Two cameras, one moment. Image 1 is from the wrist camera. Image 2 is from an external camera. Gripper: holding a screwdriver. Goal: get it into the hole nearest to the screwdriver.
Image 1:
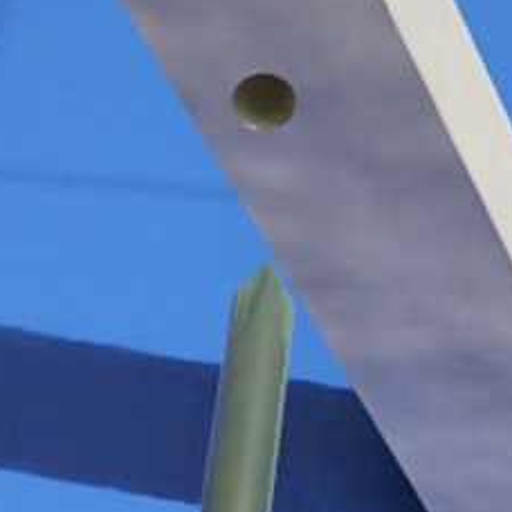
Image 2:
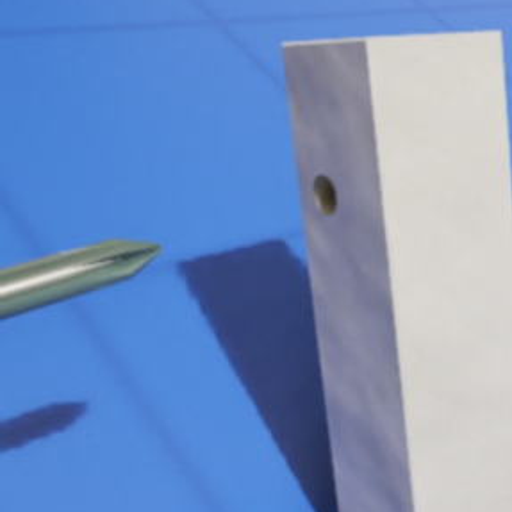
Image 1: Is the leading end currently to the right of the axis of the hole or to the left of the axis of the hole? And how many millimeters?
Right, 3 mm

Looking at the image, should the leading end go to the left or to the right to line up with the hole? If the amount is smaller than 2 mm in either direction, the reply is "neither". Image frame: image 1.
Left

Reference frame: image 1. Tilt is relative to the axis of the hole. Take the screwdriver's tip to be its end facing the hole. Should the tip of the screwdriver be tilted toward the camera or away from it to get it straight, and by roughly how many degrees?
Away from the camera, 6.4°

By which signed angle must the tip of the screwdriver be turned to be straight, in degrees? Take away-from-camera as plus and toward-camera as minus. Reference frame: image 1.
+6.4°

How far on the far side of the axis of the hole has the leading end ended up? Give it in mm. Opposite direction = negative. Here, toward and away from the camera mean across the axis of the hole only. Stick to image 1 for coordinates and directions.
+1
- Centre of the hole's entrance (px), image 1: (263, 102)
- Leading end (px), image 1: (268, 267)
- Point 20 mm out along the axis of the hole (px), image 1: (245, 209)
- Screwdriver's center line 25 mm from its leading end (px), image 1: (242, 460)
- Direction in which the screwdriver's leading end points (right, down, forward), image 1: [0.16, -0.82, 0.55]
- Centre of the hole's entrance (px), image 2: (324, 195)
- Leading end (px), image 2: (159, 247)
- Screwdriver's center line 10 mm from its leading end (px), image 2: (82, 270)
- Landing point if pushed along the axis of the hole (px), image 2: (333, 210)
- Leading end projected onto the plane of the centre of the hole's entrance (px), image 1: (292, 111)

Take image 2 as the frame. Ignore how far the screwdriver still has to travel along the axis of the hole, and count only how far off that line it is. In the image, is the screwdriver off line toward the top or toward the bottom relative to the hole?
Toward the bottom
